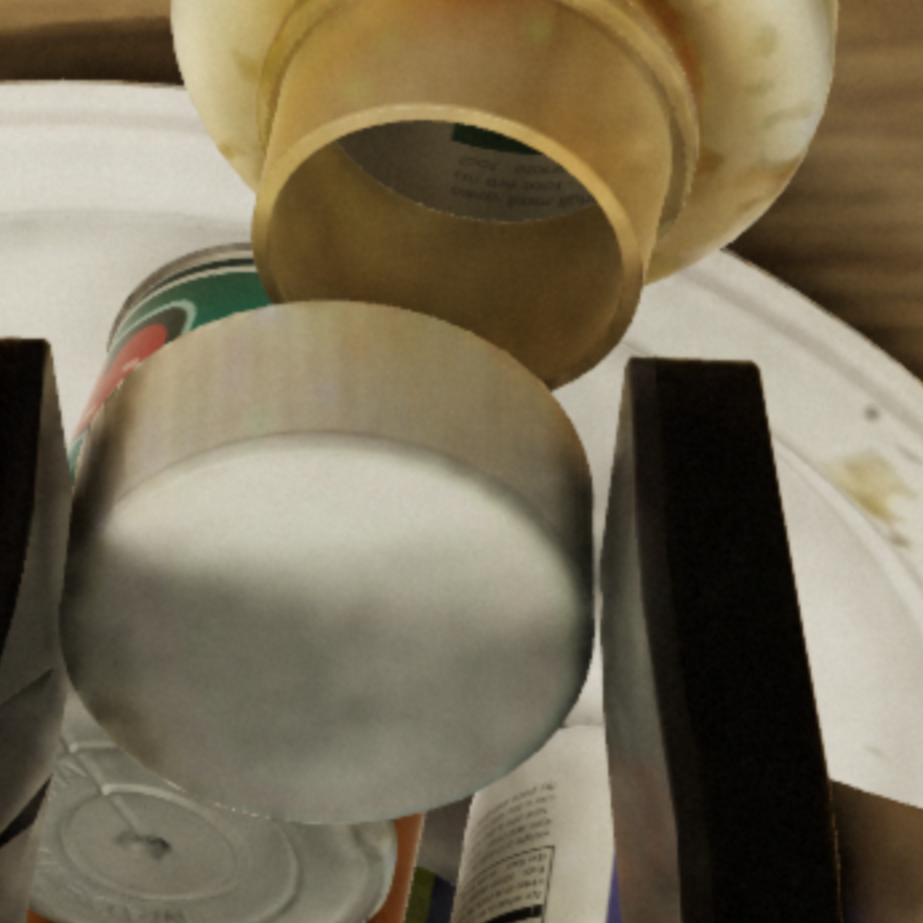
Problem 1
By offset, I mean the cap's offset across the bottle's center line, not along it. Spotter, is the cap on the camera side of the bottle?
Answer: No
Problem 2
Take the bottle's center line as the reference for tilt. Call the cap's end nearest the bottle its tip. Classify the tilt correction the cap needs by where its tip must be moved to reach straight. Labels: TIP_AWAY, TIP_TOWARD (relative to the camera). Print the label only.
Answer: TIP_TOWARD
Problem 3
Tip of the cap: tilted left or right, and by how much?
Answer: Left by 8°
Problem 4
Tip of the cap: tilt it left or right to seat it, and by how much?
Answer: Right by 8°
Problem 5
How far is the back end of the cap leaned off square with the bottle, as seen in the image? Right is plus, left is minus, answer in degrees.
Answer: 8°
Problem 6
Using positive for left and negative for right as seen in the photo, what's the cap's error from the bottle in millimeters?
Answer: +3 mm
